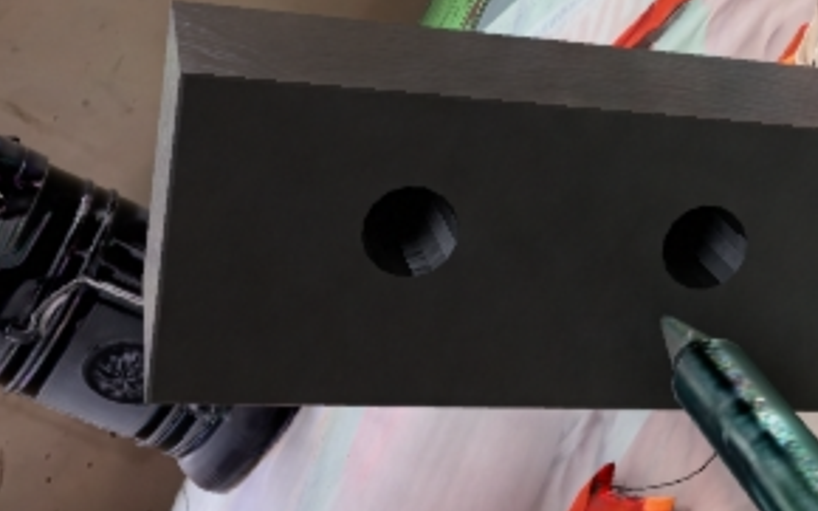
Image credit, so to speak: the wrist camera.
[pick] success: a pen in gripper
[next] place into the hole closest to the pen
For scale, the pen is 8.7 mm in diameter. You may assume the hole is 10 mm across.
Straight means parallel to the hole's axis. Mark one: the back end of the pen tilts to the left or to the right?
right
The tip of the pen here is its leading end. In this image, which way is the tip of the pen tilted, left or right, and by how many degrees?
Left, 4 degrees
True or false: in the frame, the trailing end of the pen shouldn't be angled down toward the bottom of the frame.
True
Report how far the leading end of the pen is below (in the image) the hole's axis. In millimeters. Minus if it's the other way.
7
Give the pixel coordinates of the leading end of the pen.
(662, 315)
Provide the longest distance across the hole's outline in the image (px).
89 px
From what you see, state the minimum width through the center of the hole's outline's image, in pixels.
78 px
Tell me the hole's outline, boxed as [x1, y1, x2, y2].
[662, 205, 745, 289]
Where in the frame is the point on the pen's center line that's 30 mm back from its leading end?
(765, 445)
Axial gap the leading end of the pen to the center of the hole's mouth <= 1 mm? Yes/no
yes
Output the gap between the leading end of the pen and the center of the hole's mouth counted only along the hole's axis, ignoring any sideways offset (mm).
0 mm
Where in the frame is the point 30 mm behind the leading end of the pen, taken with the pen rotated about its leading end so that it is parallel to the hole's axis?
(747, 422)
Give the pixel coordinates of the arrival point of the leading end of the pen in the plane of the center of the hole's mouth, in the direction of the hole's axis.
(662, 315)
